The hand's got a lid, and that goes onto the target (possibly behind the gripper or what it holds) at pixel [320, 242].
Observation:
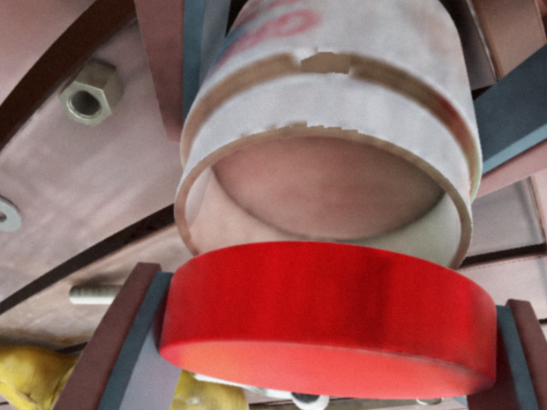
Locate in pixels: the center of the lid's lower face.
(332, 308)
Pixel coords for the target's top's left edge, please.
(175, 231)
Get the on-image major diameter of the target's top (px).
300
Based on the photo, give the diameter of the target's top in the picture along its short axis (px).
182
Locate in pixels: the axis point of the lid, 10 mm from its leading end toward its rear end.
(327, 364)
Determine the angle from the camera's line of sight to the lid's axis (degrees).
73.5
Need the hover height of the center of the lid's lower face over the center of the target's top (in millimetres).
8.6
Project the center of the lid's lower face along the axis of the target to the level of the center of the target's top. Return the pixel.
(336, 266)
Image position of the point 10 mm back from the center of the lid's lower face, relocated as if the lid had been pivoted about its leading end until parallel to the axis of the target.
(328, 361)
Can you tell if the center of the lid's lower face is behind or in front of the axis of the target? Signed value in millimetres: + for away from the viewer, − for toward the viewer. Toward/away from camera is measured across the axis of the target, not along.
7.3
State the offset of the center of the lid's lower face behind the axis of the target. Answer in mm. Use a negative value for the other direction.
7.3
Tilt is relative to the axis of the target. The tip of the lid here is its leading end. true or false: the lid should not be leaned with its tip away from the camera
false
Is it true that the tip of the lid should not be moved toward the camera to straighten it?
Yes
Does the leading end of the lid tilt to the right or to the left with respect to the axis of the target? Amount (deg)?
0.5° right
